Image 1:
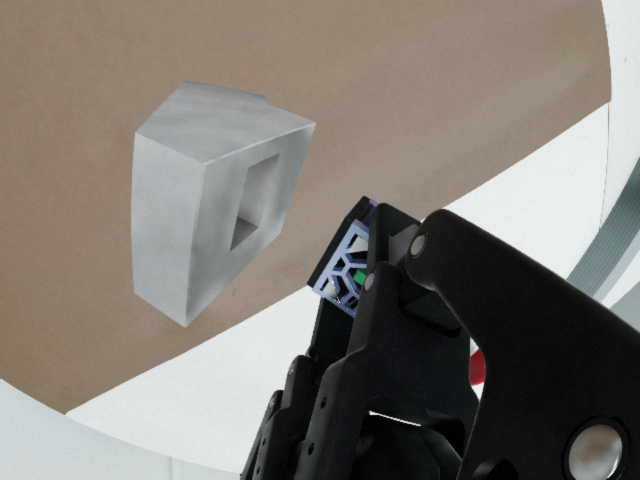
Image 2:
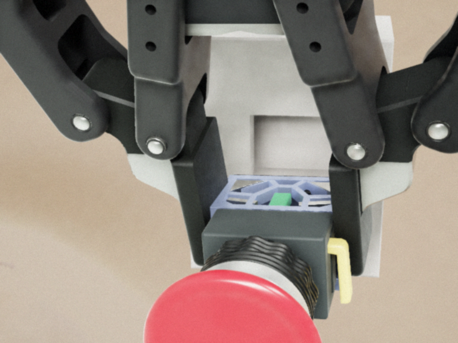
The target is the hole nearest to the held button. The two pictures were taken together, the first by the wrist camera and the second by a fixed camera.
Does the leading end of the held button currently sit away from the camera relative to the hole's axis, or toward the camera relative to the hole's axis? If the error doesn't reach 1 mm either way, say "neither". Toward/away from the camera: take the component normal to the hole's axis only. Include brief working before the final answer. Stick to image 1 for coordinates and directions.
Image 1: leading end at [334, 239], hole at [254, 201]
Image 2: leading end at [293, 209], hole at [305, 151]
Let g be the gap along the axis, d the offset away from image 1's camera, and s the offset downward in image 1
s ≈ -0.1 mm
In image 1 it looks 33.1 mm out along the axis: 0.94 g + 0.34 d = 33.1
In image 2 it looks 17.3 mm out along the axis: 0.41 g + 0.82 d - 0.4 s = 17.3
Solving: g = 33.7 mm, d = 4.2 mm
Answer: Away
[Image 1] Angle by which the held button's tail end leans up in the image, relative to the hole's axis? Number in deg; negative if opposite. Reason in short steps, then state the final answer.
Leading end at [334, 239]
10 mm back along its center line: [356, 254]
If it were straight, that would be at [358, 251]
The difference has a component of 3.4 px down in the image
At about 2.66 px/mm, that's 3.4 / 2.66 = 1.3 mm
Its tail end leans asin(1.3 / 10) = 7° that way, so its leading end points up in the image
Answer: -7
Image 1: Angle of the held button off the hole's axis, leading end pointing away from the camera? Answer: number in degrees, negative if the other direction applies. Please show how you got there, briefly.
If it were straight, the held button would be seen about 85° from end-on
It's seen about 86° from end-on
Its tail end leans 86 - 85 = 1° away from the camera, so its leading end points toward the camera
Answer: -1
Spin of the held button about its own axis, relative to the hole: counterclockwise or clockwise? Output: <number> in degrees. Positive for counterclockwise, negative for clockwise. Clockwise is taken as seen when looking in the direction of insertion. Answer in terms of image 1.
4
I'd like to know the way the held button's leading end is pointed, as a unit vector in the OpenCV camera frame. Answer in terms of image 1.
[-0.83, -0.55, 0.11]
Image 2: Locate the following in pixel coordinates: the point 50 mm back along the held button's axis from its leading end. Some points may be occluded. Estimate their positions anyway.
[256, 295]
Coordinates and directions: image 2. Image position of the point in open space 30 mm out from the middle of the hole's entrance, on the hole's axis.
[300, 192]
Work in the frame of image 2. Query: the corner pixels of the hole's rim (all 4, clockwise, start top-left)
[249, 114], [363, 117], [359, 186], [250, 182]
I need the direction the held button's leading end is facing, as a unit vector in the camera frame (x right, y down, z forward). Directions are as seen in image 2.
[0.24, -0.38, 0.89]
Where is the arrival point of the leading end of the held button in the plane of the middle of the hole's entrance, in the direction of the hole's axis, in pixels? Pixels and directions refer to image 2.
[299, 160]
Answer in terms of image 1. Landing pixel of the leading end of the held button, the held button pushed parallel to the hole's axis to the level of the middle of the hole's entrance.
[257, 202]
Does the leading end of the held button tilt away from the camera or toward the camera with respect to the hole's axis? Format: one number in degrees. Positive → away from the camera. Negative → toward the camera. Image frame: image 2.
3
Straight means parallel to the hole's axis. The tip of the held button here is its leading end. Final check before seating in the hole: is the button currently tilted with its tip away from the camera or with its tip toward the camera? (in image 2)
It is tilted with its tip 3° away from the camera.
